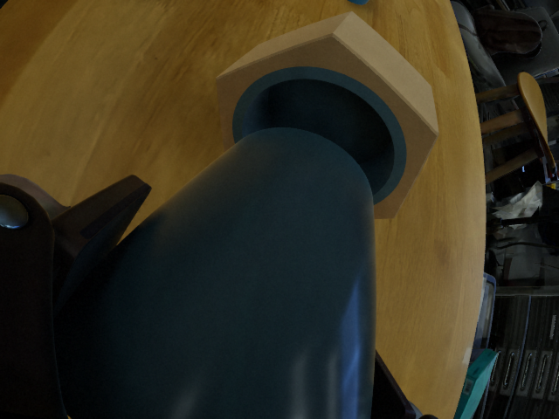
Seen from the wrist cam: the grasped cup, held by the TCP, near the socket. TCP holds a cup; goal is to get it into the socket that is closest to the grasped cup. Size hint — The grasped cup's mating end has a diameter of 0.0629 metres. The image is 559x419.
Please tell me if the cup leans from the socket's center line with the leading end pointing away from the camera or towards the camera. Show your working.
If it were straight, the cup would be seen about 50° from end-on
It's seen about 44° from end-on
Its back end leans 50 - 44 = 6° towards the camera, so its leading end points away from the camera
Final answer: Away
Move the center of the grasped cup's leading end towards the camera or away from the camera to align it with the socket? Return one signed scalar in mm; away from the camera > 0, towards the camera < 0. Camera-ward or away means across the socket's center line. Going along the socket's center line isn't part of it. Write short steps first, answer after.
Leading end at (295, 194), socket at (314, 152)
Gap along the axis ≈ 23.2 mm
Pushed straight in, it lands at (313, 154)
Its miss has a component of 2.6 px away from the camera
Scale that way ≈ 1.82 px/mm
Offset = 2.6 / 1.82 = 1.4 mm
Final answer: -1.4
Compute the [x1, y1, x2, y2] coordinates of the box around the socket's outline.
[242, 78, 394, 206]
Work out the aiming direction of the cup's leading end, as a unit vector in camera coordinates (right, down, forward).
[0.33, -0.67, 0.66]
